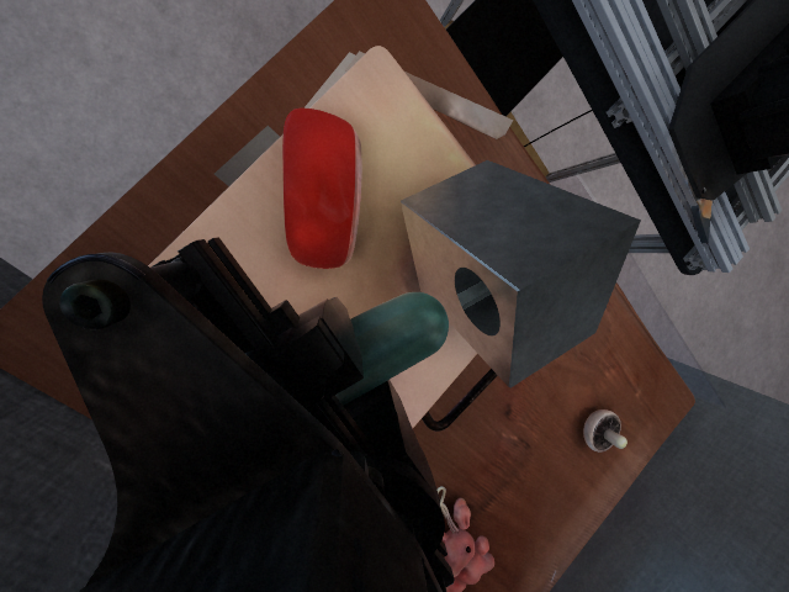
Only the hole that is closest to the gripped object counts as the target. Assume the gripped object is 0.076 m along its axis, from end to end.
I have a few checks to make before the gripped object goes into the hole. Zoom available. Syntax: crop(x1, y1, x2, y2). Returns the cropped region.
crop(340, 210, 530, 400)
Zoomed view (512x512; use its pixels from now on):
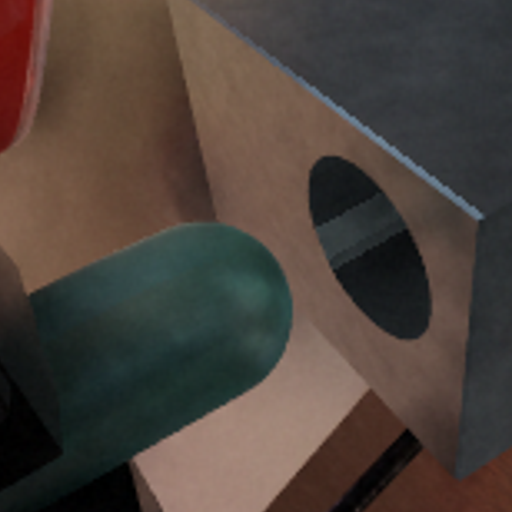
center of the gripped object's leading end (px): [281, 267]
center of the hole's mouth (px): [364, 250]
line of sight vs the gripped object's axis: 85°
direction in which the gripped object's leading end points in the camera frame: [0.88, -0.48, -0.03]
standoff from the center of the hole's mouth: 11.7 mm
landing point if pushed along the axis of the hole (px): [356, 225]
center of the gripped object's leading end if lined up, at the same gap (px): [290, 292]

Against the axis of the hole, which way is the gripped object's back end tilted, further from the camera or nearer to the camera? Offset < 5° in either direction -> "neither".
further

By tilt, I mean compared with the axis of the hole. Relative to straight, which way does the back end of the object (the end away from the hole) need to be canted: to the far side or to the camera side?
Camera side

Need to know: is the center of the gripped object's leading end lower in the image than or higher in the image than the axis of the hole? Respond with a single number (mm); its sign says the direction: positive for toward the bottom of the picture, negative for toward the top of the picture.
-3.3

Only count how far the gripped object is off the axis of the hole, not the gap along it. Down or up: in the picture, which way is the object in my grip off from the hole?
up

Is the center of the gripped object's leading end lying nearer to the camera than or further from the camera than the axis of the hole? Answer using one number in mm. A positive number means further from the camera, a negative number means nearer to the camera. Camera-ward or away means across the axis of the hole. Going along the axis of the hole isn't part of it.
-2.0

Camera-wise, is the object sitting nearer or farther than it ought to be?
nearer
